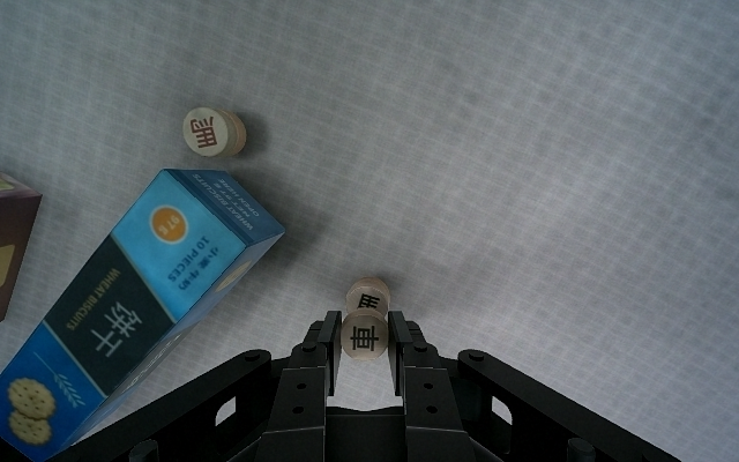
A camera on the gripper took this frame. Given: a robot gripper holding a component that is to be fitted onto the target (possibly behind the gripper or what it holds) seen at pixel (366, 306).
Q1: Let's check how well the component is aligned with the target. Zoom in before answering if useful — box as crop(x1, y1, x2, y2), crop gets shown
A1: crop(300, 250, 420, 370)
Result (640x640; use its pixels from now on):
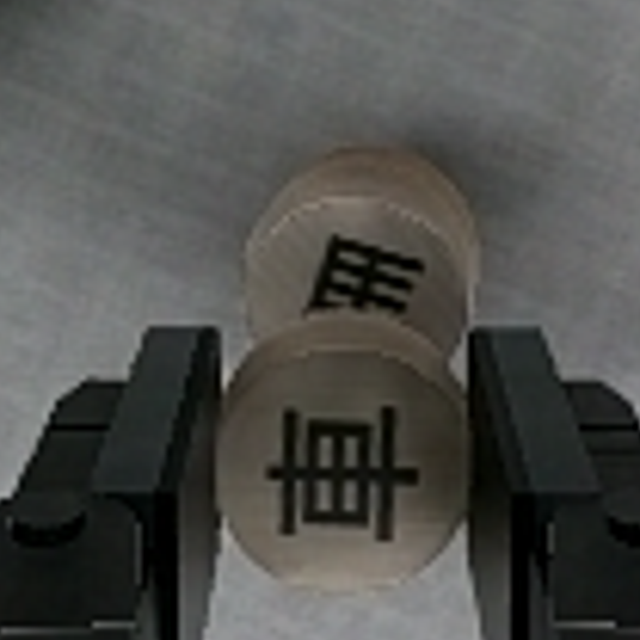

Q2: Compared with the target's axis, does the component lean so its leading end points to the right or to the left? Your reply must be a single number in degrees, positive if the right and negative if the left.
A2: -2.7

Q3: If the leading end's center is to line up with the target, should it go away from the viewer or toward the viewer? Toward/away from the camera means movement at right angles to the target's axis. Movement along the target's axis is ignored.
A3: Toward

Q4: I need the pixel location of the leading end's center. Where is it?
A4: (343, 426)

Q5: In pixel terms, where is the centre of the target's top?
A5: (354, 305)

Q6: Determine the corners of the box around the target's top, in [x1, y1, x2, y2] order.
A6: [240, 198, 470, 407]

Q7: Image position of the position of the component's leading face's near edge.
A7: (359, 306)

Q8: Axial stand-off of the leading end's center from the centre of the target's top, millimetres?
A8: 14 mm

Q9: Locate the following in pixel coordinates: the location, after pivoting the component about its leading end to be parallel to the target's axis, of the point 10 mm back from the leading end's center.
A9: (336, 486)
